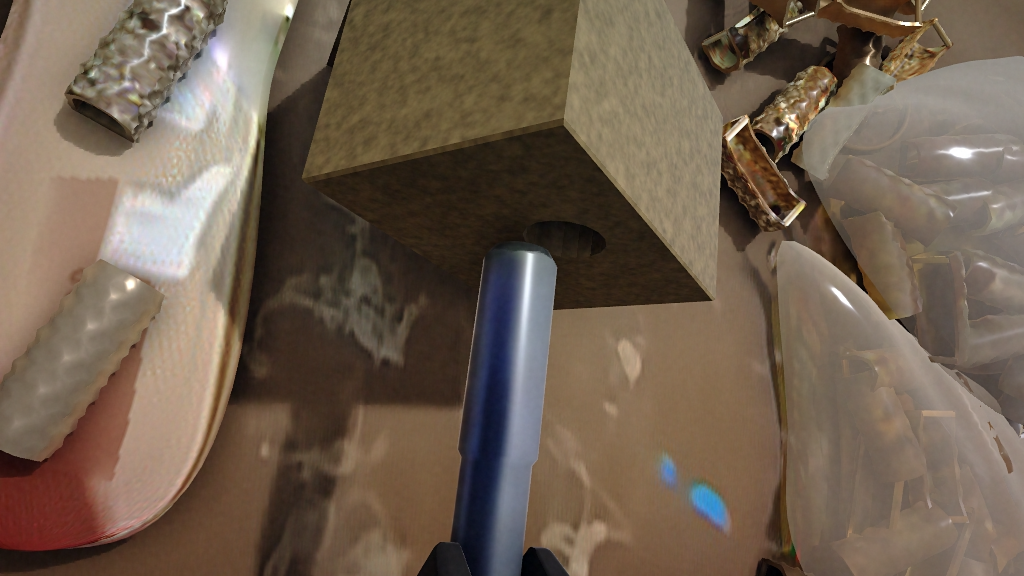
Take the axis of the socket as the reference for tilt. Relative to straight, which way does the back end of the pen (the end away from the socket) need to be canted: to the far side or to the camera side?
Camera side

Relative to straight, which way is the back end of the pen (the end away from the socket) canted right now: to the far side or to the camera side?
Far side

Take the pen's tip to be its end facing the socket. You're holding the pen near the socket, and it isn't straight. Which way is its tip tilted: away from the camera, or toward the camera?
toward

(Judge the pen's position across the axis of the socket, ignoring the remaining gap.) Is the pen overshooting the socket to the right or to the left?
left

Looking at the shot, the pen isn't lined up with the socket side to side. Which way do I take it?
Right

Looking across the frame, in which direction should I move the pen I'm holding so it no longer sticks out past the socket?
To the right.
